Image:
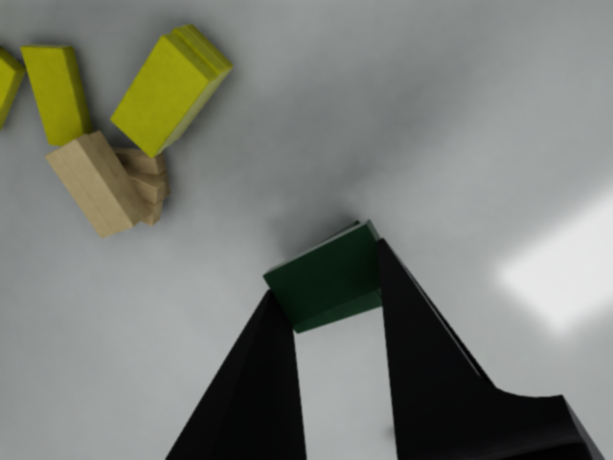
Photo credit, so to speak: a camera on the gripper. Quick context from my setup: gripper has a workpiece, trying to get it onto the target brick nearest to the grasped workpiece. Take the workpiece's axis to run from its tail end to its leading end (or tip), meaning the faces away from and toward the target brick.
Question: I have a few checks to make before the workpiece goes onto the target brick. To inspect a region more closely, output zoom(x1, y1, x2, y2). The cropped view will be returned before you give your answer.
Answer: zoom(210, 90, 490, 370)
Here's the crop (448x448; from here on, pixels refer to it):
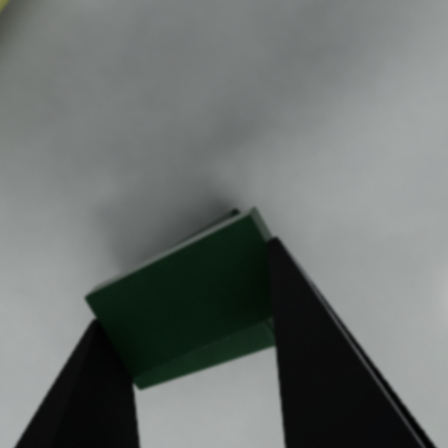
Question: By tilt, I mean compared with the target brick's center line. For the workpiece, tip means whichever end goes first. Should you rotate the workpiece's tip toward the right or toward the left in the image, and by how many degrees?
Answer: Toward the left, 4°
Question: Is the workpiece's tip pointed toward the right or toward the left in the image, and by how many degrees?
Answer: Toward the right, 4°
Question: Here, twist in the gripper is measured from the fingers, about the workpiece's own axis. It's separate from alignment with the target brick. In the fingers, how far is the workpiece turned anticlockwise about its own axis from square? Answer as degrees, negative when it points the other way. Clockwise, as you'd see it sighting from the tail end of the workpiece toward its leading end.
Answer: 1
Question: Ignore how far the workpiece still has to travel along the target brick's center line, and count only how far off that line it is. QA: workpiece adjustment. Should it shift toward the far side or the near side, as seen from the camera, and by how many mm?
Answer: Far side, 19.7 mm
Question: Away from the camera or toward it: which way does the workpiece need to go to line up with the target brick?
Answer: away
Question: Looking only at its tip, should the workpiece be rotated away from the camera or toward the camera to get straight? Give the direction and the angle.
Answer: Toward the camera, 12°
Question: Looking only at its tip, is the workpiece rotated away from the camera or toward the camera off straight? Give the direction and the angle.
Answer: Away from the camera, 12°
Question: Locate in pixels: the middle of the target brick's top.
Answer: (182,337)
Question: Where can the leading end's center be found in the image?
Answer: (195,289)
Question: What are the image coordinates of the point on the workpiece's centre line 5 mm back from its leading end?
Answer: (189,298)
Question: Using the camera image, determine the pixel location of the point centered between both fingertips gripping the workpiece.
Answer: (192,289)
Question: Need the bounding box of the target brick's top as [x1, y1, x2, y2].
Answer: [90, 272, 282, 393]
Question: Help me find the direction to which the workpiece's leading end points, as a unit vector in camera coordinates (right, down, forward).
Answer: [0.29, -0.29, 0.91]
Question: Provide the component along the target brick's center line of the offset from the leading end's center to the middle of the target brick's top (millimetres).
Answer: 6.6
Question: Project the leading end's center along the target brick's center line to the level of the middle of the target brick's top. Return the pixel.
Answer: (202,273)
